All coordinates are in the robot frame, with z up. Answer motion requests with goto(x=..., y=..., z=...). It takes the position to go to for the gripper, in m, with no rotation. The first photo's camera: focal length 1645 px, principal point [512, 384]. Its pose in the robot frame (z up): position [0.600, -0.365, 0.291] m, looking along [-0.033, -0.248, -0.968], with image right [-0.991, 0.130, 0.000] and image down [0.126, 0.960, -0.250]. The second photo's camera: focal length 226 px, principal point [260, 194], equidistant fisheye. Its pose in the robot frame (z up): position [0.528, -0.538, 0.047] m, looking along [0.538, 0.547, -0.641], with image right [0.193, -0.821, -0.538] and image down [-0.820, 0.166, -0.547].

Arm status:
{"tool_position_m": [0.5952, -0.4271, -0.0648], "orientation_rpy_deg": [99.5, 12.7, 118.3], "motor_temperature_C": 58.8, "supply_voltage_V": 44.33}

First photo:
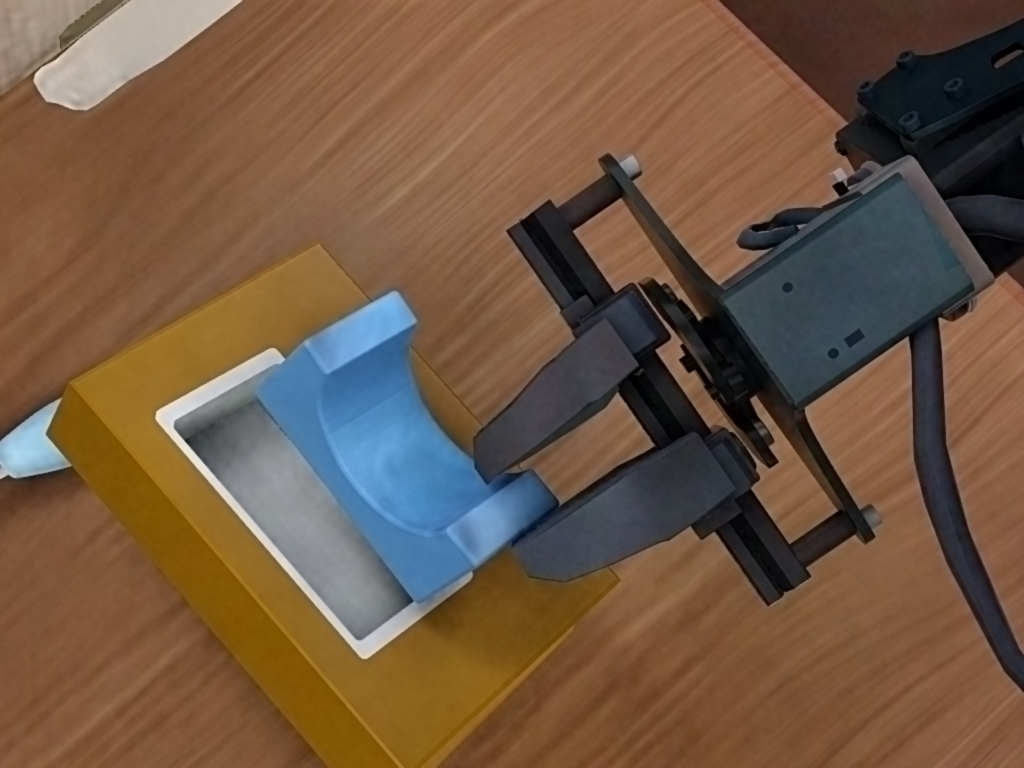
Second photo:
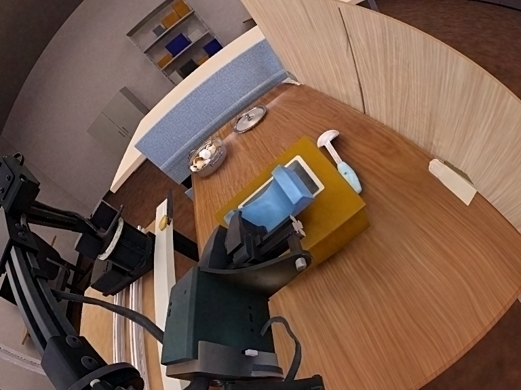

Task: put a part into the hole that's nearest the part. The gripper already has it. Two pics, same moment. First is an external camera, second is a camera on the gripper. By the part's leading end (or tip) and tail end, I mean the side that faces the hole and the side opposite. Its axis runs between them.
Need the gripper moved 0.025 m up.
goto(x=0.5952, y=-0.4271, z=-0.0398)
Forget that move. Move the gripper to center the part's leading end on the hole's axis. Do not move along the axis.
goto(x=0.6049, y=-0.4264, z=-0.0593)
